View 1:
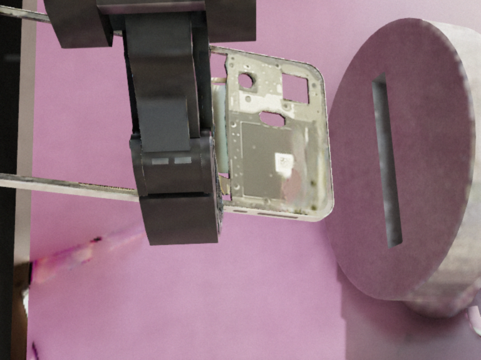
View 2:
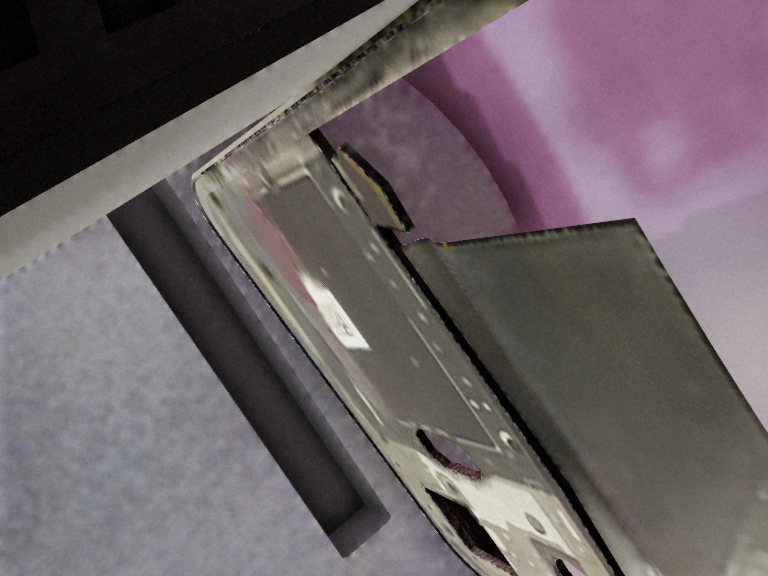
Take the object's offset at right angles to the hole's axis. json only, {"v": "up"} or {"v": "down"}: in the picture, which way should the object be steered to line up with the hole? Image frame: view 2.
{"v": "up"}

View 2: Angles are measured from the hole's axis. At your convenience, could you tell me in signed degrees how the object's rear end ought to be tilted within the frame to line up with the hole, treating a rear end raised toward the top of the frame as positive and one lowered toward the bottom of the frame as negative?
+2°

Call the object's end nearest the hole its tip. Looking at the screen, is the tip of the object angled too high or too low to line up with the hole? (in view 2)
Too high

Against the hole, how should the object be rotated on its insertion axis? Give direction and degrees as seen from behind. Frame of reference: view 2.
Clockwise 4°

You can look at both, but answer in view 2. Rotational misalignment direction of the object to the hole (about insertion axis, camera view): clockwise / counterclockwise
counterclockwise

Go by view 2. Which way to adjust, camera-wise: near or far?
Near.
